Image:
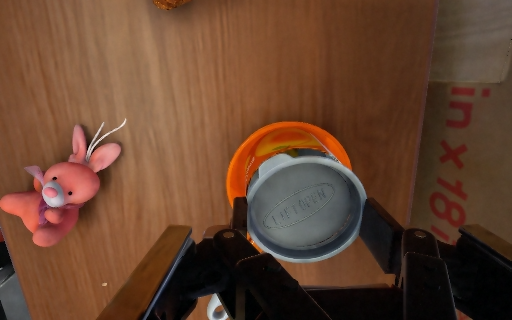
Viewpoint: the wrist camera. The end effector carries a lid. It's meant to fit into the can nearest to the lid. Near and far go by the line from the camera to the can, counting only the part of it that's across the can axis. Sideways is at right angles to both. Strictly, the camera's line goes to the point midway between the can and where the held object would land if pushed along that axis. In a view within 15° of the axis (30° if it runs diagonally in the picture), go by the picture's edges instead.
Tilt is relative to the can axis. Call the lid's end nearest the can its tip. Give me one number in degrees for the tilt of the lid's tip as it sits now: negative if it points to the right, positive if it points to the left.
-3°
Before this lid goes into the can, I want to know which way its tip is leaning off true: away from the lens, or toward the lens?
Toward the lens
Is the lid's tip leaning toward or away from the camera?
It's leaning toward the camera.
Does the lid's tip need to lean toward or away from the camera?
It needs to lean away from the camera.
